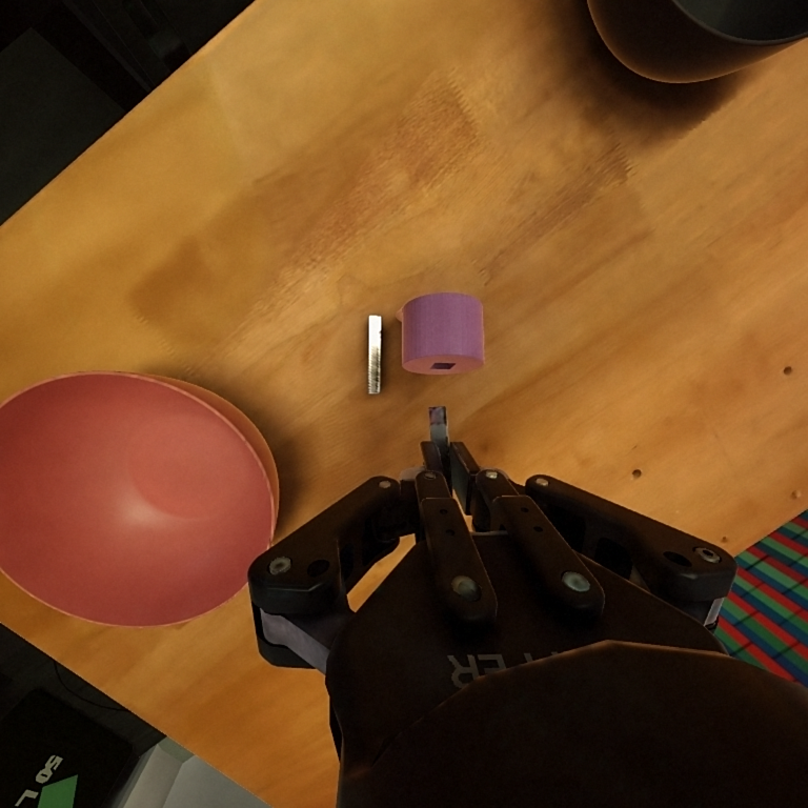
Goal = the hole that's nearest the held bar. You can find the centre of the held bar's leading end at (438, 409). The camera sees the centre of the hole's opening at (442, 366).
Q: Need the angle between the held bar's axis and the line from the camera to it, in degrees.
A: 75

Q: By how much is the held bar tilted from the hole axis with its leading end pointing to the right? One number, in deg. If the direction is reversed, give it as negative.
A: -2

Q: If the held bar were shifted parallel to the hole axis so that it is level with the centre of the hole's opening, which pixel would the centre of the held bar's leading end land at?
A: (437, 367)

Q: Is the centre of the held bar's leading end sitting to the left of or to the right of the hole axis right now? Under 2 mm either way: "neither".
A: left

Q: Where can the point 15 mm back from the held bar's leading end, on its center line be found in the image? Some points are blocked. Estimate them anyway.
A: (439, 435)

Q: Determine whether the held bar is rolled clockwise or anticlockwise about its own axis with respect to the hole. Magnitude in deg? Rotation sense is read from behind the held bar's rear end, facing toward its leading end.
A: 17° anticlockwise

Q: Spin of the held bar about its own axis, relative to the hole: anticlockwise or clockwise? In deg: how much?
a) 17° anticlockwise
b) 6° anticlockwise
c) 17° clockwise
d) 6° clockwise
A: a

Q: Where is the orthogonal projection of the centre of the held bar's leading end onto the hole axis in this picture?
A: (443, 408)

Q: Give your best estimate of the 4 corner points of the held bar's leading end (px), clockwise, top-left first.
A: (428, 407), (445, 405), (446, 411), (431, 412)

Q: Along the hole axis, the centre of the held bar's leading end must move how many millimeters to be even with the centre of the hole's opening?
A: 24.5 mm

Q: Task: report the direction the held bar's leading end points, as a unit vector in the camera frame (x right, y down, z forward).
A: [-0.02, -0.96, 0.27]

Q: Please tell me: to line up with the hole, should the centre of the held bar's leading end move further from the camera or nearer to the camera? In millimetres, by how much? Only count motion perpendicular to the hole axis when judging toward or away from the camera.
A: Can't tell exactly from this view: probably between 12.0 mm nearer and 0.0 mm. I'd look again from closer, or from another side.

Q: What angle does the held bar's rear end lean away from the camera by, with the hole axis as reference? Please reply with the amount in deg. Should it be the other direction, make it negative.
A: -9

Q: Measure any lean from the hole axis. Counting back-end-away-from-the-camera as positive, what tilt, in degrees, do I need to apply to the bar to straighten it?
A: 9 degrees

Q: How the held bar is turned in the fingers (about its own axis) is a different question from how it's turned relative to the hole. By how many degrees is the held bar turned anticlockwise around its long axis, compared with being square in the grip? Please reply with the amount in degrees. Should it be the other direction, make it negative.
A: 14
